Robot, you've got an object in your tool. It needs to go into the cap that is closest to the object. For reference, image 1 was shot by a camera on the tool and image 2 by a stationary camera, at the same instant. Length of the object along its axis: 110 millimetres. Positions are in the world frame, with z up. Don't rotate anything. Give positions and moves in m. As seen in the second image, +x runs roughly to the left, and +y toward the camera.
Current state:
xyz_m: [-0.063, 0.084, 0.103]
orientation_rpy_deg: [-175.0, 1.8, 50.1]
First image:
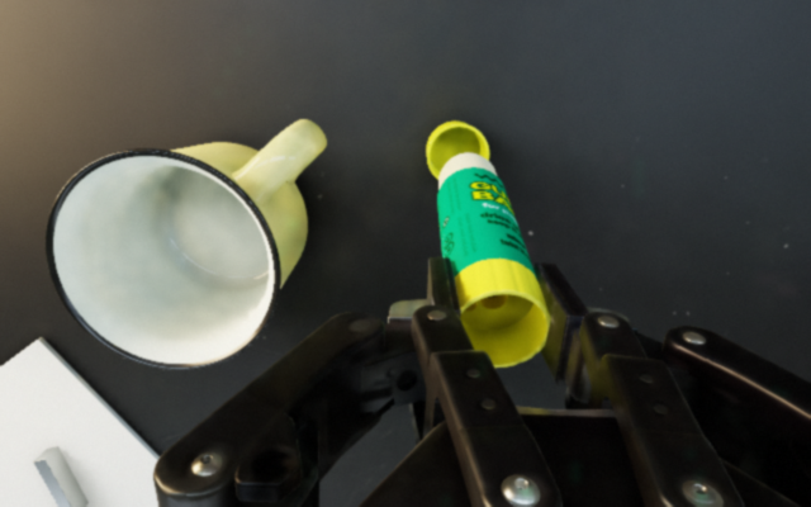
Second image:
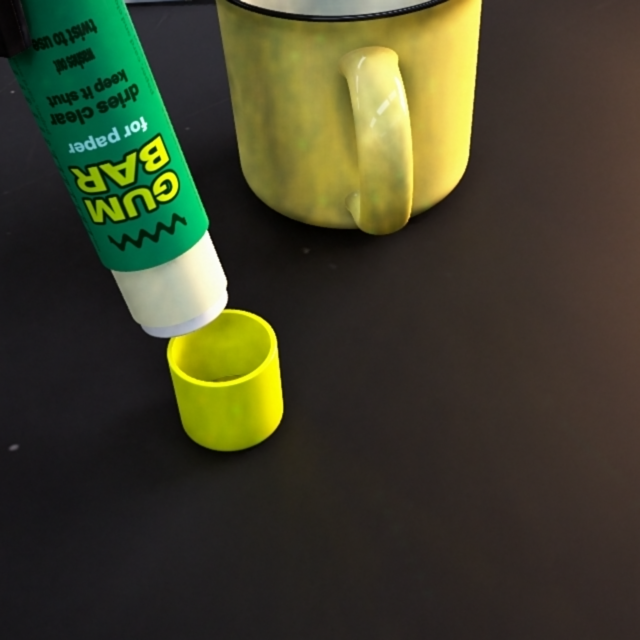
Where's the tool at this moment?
[-0.063, 0.084, 0.103]
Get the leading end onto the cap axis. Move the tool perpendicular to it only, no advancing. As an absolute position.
[-0.072, 0.087, 0.103]
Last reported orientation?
[-175.0, 1.8, 50.1]
